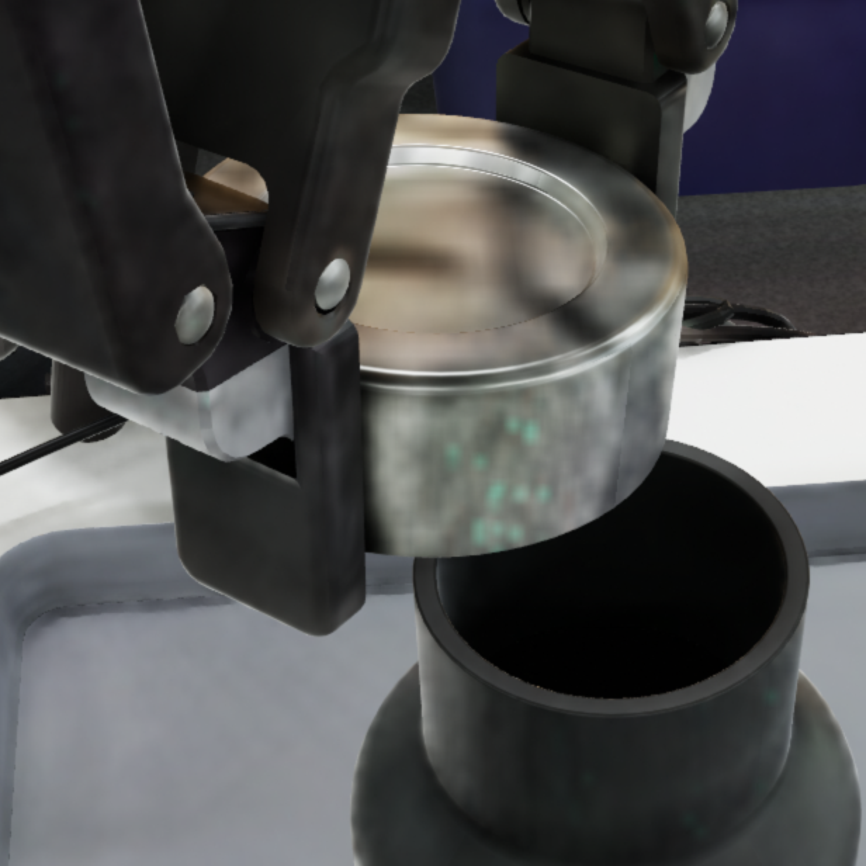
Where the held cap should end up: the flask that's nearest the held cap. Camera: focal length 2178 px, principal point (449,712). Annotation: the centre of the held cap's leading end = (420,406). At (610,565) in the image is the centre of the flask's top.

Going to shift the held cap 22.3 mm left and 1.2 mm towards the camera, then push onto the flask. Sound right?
Not yet. That move goes the wrong way. Swing the held cap's top 4 deg left and 7 deg towards the camera, pivoting on its lower end. Move the held cap 22.3 mm right and 1.2 mm towards the camera. Then push it straight on.
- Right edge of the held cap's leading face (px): (667,415)
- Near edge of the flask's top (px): (618,718)
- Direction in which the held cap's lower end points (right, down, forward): [-0.04, 0.73, 0.68]
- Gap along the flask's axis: 25.9 mm
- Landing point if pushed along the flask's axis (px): (431,562)
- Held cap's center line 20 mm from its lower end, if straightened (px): (411,267)
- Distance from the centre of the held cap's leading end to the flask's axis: 22.3 mm
